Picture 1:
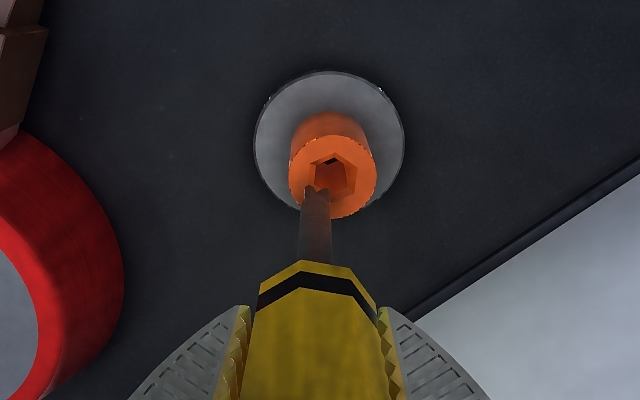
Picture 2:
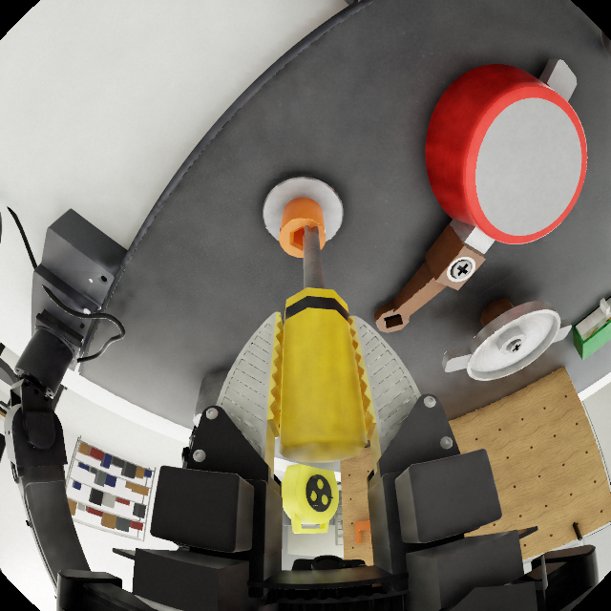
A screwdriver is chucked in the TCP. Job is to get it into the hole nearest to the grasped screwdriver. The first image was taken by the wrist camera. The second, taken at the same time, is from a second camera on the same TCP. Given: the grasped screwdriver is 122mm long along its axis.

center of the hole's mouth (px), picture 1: (332, 178)
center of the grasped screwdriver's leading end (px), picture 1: (315, 196)
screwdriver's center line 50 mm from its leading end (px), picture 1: (314, 275)
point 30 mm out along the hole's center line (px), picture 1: (336, 217)
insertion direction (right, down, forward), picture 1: [-0.02, -0.38, 0.92]
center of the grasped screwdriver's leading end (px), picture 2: (310, 230)
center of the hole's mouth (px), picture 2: (302, 238)
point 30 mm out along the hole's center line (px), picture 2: (301, 269)
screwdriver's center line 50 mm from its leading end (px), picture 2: (313, 285)
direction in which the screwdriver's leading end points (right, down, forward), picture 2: [-0.01, -0.70, 0.71]
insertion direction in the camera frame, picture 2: [0.00, -0.70, 0.71]
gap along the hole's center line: 0 mm
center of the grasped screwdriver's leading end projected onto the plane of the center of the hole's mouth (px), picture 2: (310, 229)
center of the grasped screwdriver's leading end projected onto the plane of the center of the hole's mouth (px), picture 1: (315, 195)
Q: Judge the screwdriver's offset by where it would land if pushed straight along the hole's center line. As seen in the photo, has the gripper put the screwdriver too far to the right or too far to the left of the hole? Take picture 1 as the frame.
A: It has put it too far to the left.
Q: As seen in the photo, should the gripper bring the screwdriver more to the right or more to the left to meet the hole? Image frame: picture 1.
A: It should bring it more to the right.
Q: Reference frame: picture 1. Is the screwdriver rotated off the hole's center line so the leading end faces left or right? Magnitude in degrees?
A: right, 1 degree
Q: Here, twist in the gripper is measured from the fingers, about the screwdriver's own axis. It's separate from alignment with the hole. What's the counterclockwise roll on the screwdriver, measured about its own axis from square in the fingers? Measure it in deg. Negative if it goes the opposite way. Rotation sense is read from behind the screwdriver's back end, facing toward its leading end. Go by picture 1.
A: -11
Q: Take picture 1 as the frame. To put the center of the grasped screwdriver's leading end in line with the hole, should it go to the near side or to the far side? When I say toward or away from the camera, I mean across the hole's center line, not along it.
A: near side
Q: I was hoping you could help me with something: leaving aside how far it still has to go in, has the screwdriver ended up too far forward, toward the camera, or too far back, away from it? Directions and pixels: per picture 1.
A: back
